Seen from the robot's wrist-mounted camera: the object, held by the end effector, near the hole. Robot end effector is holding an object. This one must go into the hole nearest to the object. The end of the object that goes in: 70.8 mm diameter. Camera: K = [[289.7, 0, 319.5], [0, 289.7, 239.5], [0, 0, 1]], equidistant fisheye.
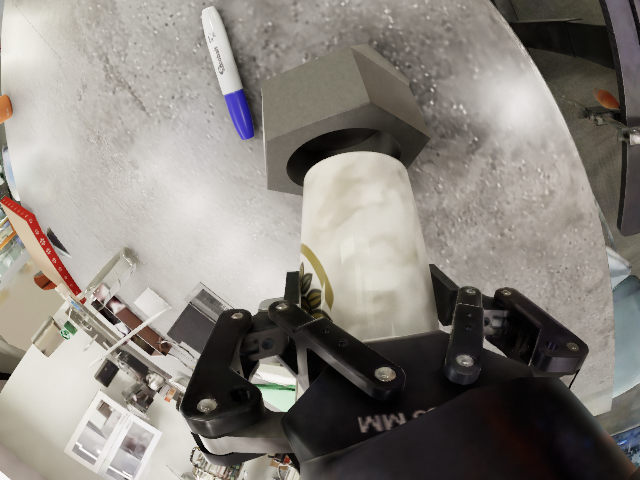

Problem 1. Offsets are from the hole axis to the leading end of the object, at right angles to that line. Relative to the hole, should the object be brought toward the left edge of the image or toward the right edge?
It should be brought toward the left edge.
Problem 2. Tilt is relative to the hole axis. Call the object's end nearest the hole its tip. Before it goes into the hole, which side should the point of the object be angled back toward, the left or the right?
It should be angled back toward the left.
